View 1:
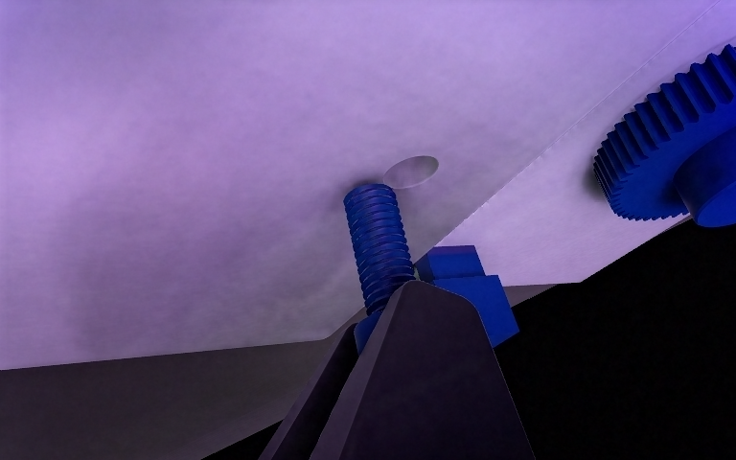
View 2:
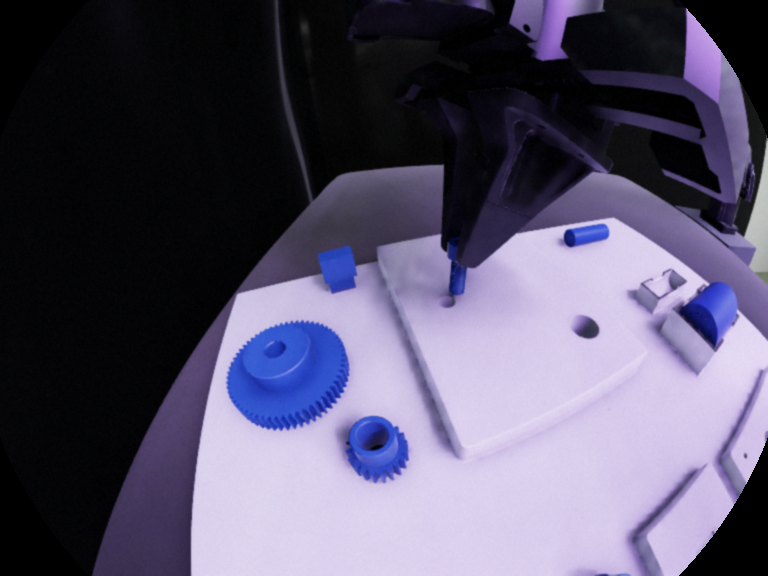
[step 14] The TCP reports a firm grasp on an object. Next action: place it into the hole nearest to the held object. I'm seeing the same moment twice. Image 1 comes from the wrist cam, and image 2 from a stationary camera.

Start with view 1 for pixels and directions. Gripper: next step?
Tilt the object's rear end 3° right, pivoting on its leading end. Shift the object 7 mm right and 2 mm away from the camera. Then slide it straight in.

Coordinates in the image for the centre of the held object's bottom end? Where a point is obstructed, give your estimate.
(369, 196)

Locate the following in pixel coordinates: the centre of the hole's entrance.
(411, 173)

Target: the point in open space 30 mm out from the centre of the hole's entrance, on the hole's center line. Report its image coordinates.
(475, 352)

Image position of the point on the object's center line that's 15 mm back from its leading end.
(391, 285)

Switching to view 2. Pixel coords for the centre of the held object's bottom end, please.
(456, 291)

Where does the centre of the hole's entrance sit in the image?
(446, 301)

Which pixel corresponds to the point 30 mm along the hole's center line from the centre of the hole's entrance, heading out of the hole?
(447, 250)

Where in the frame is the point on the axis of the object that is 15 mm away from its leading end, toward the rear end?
(458, 266)

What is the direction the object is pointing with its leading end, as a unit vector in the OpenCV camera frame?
[0.07, 0.83, 0.56]

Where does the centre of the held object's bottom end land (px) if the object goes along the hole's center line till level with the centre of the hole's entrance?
(456, 295)

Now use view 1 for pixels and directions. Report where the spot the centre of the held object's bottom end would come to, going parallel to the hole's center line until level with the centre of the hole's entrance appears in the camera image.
(364, 182)

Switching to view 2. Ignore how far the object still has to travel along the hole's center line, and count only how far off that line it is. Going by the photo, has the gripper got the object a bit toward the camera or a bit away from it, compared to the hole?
A bit away from the camera, 6 mm.
